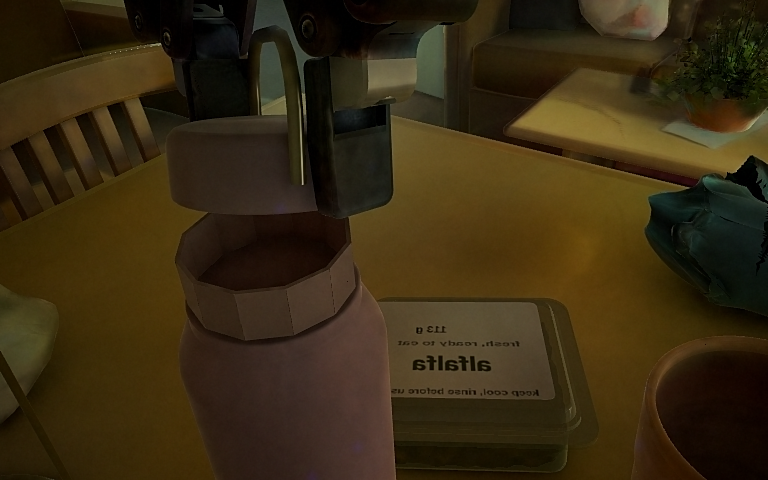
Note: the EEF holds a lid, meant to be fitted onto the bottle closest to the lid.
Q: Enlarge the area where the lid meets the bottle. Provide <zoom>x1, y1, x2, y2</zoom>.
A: <zoom>160, 0, 530, 370</zoom>
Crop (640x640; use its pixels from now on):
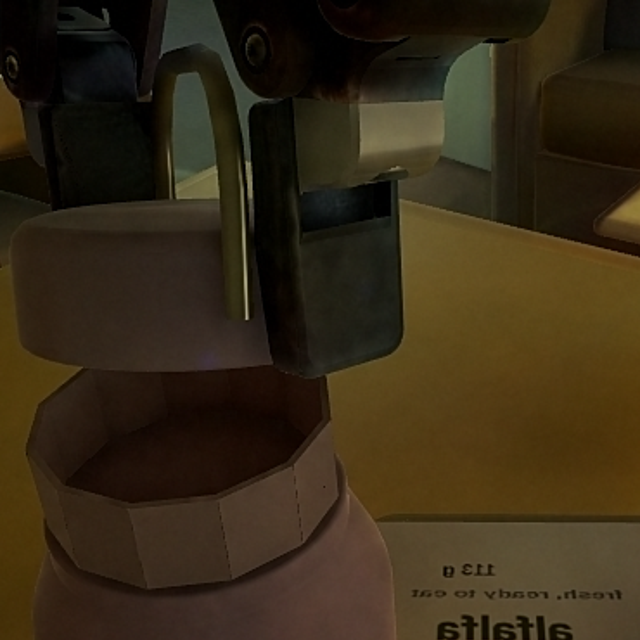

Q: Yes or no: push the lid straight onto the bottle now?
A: No. Swing the lid's tail end 6 degrees to the left and 17 degrees nearer to the camera, pivoting on its lower end. Shift the lid 6 mm to the left and 3 mm nearer to the camera. Then slide it straight on.

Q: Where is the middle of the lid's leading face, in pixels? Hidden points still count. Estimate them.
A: (202, 330)

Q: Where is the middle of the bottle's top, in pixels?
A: (181, 411)

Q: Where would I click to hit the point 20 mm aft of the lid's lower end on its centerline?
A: (195, 211)

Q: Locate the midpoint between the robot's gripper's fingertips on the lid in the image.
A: (221, 356)

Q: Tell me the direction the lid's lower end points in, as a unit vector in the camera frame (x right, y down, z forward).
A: [0.01, 0.96, 0.29]

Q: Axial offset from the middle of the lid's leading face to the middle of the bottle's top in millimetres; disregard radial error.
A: 14 mm

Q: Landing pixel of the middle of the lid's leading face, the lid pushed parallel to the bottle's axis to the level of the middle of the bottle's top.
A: (213, 396)

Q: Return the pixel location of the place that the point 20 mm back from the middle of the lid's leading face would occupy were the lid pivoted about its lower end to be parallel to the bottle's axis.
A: (184, 221)

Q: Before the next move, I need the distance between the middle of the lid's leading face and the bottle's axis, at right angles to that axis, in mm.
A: 7

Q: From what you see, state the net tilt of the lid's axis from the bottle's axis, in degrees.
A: 18
